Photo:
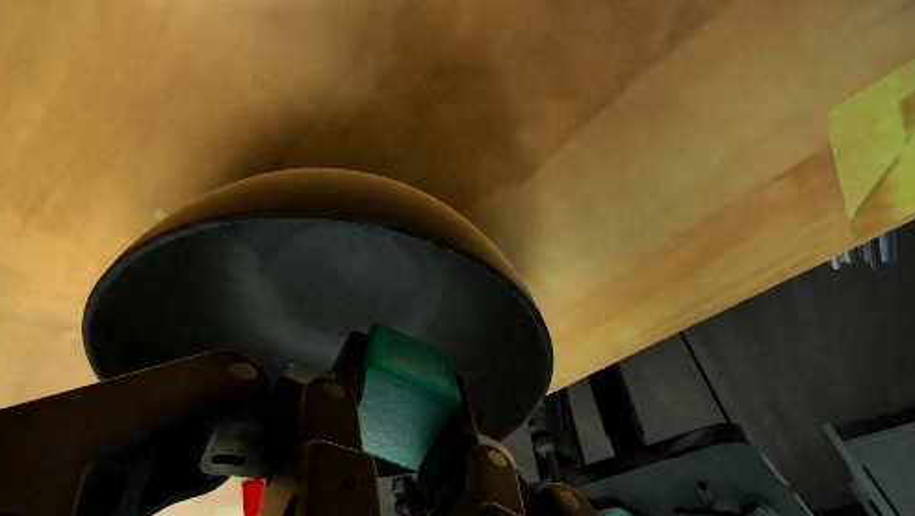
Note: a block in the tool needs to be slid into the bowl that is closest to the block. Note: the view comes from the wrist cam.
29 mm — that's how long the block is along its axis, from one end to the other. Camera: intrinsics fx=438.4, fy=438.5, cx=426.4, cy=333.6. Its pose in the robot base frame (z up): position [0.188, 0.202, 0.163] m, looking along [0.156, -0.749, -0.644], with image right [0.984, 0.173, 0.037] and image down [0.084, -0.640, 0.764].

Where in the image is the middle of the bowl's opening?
(335, 396)
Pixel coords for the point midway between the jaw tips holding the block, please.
(394, 378)
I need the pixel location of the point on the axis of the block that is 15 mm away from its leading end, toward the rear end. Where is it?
(395, 394)
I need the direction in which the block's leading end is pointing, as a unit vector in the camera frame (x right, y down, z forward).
[-0.06, -0.40, 0.92]
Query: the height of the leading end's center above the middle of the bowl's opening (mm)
8.4
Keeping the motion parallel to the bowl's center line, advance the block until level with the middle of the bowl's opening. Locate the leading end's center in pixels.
(395, 351)
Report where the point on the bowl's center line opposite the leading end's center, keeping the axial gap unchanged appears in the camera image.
(333, 415)
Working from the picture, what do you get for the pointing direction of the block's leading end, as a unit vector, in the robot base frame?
[0.05, -0.44, -0.90]
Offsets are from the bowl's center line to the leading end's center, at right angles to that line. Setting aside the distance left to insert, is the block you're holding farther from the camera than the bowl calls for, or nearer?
Nearer
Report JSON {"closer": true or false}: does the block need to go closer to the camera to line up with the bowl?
{"closer": false}
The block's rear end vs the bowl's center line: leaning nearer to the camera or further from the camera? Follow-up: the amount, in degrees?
26.4° nearer
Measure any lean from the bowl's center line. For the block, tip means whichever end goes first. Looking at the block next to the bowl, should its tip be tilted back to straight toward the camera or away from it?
Its tip should be tilted back toward the camera.
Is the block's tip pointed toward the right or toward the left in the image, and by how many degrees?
Toward the right, 2.4°
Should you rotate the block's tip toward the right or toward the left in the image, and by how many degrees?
Toward the left, 2.4°
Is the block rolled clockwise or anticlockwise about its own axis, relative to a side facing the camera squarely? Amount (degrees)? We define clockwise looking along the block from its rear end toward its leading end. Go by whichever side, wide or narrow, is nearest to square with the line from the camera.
24.7° clockwise
